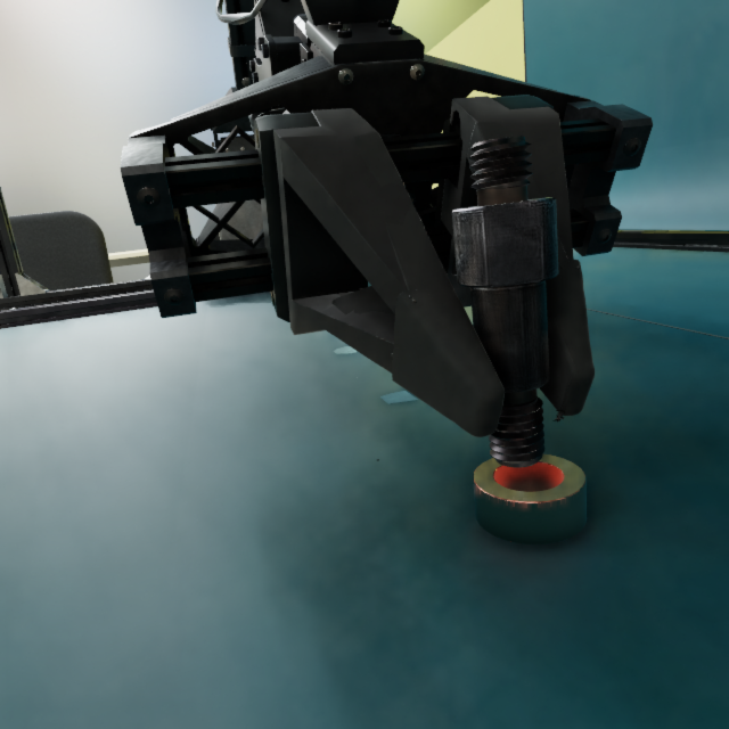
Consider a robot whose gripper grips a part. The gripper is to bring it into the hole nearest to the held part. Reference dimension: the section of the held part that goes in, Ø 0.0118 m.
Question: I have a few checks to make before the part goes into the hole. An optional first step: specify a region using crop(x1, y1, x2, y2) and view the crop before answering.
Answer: crop(370, 260, 720, 610)
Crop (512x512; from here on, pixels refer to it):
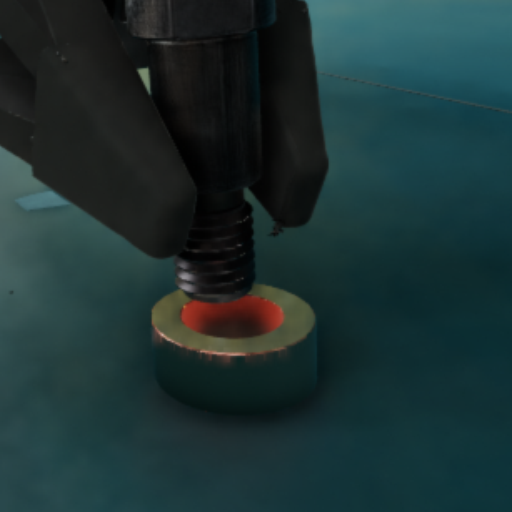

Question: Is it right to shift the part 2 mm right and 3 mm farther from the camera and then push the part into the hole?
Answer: Yes. It's already straight, so go ahead.

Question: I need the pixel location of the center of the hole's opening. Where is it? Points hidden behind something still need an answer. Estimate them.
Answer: [231, 314]

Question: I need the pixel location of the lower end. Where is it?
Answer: [213, 289]

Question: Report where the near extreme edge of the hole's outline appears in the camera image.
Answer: [232, 338]

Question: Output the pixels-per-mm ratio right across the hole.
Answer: 6.6

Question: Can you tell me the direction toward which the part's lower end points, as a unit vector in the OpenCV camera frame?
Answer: [0.12, 0.96, 0.26]

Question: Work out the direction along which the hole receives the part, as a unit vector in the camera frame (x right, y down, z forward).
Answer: [0.11, 0.96, 0.26]

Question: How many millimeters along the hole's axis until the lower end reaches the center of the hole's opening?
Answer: 6 mm

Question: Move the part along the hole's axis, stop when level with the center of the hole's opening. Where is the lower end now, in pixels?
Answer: [215, 324]

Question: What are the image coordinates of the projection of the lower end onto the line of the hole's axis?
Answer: [229, 279]

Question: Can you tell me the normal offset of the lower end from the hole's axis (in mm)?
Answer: 4
